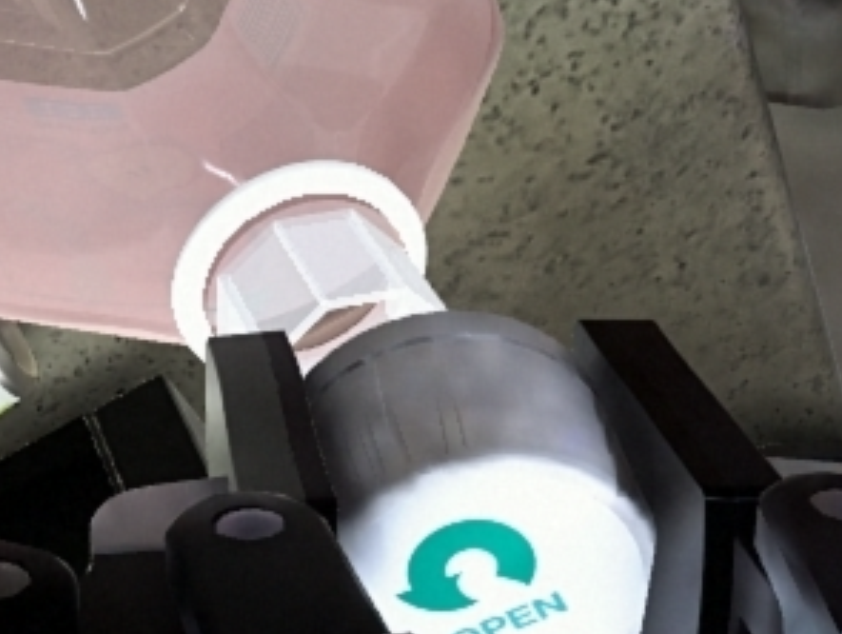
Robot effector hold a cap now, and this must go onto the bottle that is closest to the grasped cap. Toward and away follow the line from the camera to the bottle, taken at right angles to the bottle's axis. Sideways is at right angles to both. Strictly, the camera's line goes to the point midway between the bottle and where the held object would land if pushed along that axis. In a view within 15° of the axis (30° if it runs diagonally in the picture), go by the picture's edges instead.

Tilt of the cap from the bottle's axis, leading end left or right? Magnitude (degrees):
11° right

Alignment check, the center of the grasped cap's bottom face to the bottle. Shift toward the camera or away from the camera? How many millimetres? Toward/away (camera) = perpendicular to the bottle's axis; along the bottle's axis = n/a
15.2 mm away

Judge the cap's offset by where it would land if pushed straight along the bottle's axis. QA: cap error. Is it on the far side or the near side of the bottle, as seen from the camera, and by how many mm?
Near side, 15.2 mm

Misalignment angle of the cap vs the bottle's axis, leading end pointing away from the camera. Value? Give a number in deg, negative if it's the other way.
9
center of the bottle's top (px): x=360, y=377
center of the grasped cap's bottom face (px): x=438, y=447
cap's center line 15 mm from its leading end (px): x=468, y=551
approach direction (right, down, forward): [-0.23, -0.53, 0.81]
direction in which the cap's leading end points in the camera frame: [0.01, -0.51, 0.86]

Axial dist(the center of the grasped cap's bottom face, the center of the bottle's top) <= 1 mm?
no
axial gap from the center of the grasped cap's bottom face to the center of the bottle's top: 29.7 mm
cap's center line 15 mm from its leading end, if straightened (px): x=507, y=553
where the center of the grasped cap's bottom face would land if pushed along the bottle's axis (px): x=327, y=278
